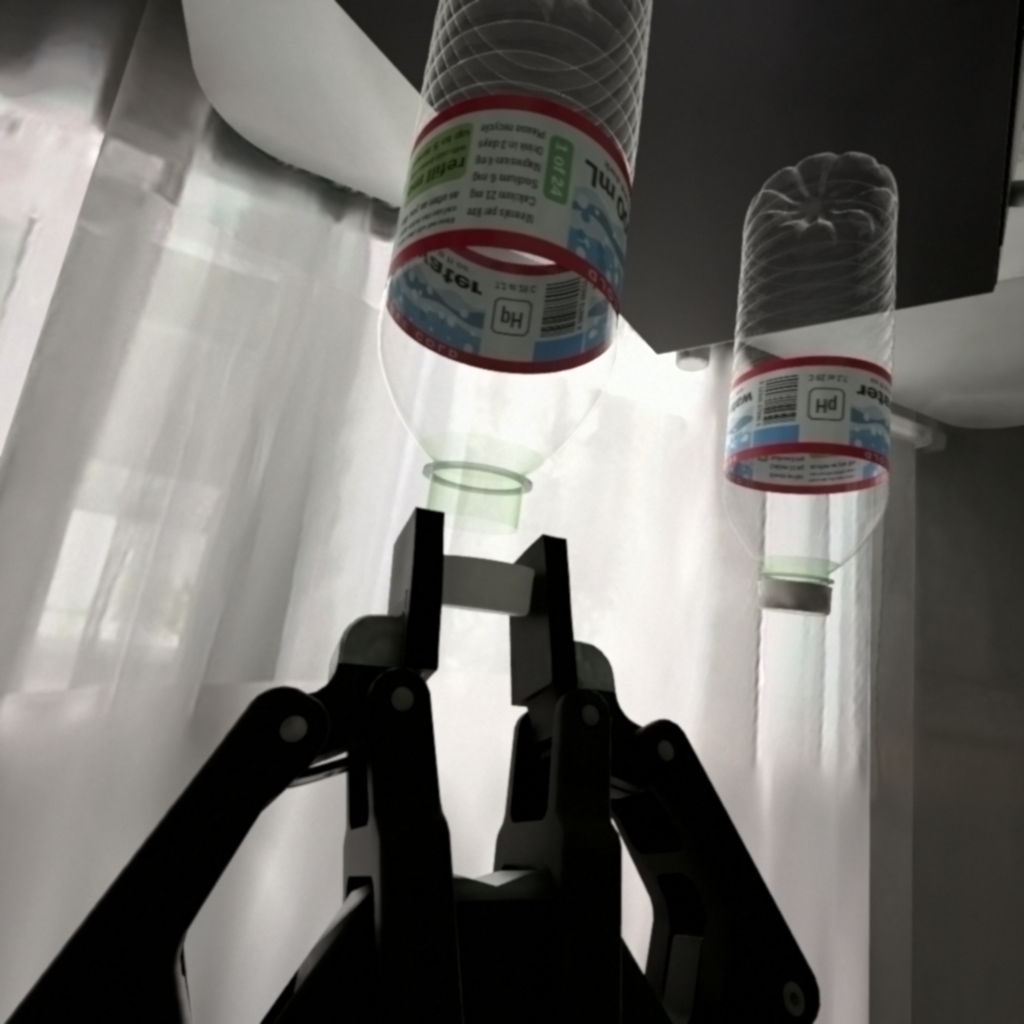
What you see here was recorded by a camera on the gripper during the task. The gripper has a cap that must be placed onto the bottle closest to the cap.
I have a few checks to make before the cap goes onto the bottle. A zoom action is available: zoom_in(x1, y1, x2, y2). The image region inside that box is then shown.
zoom_in(410, 440, 640, 670)
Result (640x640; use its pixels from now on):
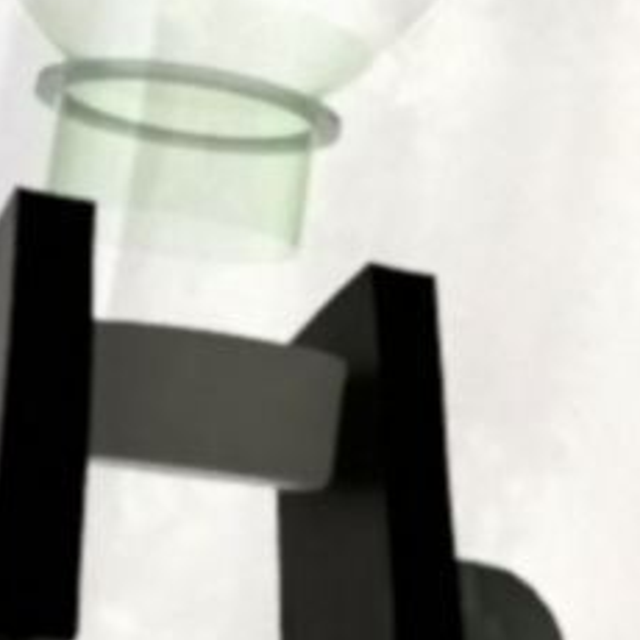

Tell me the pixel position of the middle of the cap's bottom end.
(193,346)

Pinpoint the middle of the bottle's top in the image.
(187,119)

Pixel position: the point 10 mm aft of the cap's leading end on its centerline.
(177,458)

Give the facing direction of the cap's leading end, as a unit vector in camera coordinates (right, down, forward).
[0.12, -0.97, 0.21]

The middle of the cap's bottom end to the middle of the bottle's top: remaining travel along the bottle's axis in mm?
20.4 mm

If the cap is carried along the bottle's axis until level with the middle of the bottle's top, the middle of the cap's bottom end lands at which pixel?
(226,127)
